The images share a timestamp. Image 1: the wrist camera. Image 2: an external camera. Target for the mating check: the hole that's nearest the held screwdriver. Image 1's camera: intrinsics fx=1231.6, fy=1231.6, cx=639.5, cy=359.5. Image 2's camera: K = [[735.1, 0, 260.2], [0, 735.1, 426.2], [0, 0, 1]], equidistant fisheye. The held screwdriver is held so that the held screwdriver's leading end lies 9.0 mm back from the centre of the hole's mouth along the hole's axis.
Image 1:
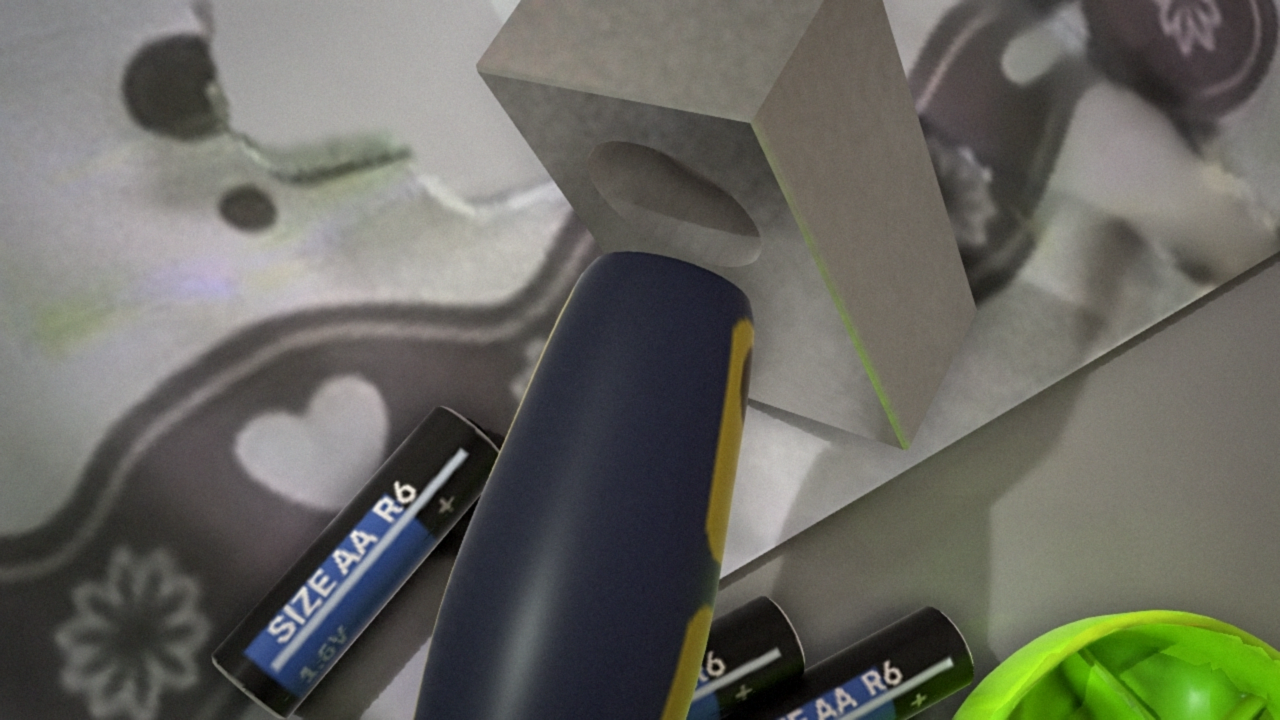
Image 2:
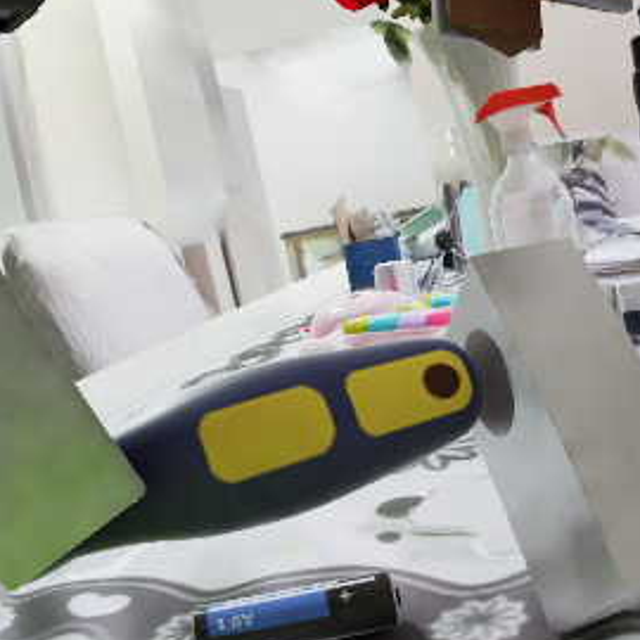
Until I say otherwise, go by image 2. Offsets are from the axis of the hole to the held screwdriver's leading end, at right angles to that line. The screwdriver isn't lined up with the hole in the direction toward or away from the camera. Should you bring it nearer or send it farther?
Farther

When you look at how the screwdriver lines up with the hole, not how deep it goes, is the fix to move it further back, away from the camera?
Yes

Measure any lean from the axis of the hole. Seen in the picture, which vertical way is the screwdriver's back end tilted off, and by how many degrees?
Down, 2°

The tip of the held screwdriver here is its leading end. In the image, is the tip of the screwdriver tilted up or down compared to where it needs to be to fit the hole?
up

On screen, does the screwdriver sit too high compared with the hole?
Yes

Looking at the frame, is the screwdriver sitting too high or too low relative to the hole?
Too high

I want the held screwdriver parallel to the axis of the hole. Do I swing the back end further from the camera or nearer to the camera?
further
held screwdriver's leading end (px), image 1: (674, 277)
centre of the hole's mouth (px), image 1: (672, 206)
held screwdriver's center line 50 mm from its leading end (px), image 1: (555, 688)
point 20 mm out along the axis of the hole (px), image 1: (593, 337)
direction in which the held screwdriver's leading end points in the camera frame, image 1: [0.27, -0.92, 0.29]
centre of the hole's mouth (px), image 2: (487, 383)
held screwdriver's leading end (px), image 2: (458, 383)
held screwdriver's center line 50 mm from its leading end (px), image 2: (243, 450)
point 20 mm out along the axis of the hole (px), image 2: (406, 404)
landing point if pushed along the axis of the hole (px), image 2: (494, 374)
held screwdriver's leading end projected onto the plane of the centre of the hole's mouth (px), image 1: (709, 219)
